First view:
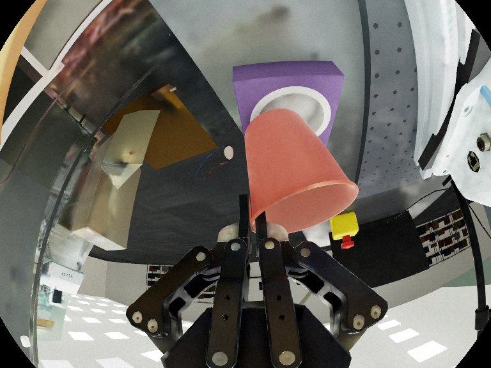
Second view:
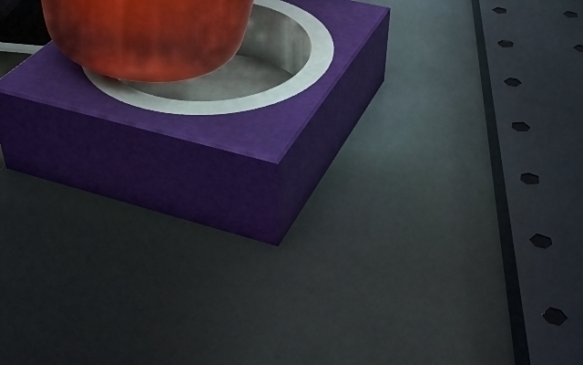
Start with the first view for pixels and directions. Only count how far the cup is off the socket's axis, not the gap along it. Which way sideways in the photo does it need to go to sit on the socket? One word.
right
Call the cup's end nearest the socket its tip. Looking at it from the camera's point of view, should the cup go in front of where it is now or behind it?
front
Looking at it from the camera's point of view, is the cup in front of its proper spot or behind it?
behind
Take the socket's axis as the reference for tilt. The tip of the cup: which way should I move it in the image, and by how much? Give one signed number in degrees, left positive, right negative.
-8°
